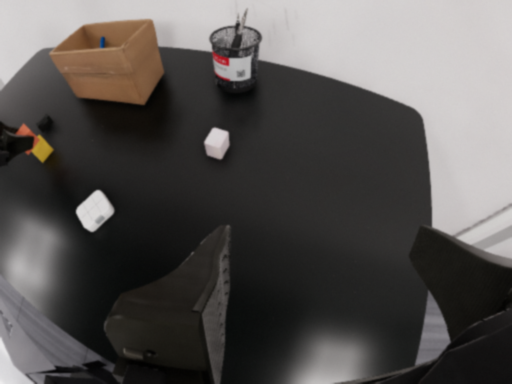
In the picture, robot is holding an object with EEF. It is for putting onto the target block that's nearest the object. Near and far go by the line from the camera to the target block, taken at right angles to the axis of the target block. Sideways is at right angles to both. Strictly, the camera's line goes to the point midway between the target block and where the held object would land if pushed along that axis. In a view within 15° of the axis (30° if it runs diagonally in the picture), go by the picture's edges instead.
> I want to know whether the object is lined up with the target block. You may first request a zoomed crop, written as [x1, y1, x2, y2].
[0, 100, 100, 200]
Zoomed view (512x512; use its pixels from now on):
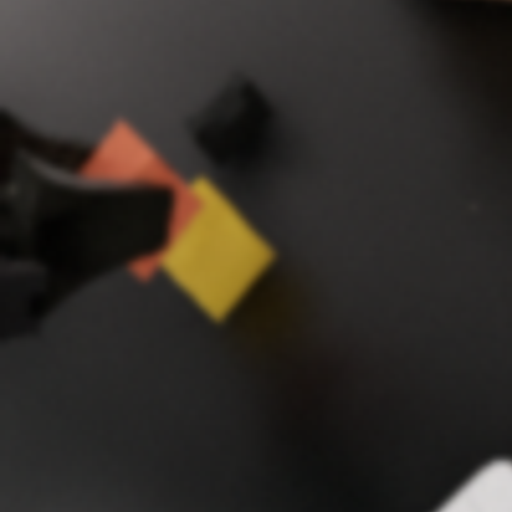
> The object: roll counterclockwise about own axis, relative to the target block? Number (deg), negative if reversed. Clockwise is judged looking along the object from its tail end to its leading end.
1
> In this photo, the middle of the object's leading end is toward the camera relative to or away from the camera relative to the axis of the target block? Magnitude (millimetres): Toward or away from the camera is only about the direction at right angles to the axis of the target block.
Can't tell exactly from this view: somewhere between 18.0 mm toward and 1.0 mm toward. A closer look or another angle would help.
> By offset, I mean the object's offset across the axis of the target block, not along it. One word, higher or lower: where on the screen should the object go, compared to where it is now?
higher
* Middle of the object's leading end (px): (158, 224)
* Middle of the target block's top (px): (186, 225)
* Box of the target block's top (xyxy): [142, 174, 233, 278]
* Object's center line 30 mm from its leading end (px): (111, 180)
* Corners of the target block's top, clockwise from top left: (200, 174), (233, 207), (173, 278), (142, 242)
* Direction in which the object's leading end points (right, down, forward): [-0.08, 0.36, 0.93]
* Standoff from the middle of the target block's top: 17.4 mm
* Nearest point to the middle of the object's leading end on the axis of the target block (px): (161, 197)
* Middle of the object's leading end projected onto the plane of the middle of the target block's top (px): (184, 251)
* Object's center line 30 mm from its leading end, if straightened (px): (112, 174)
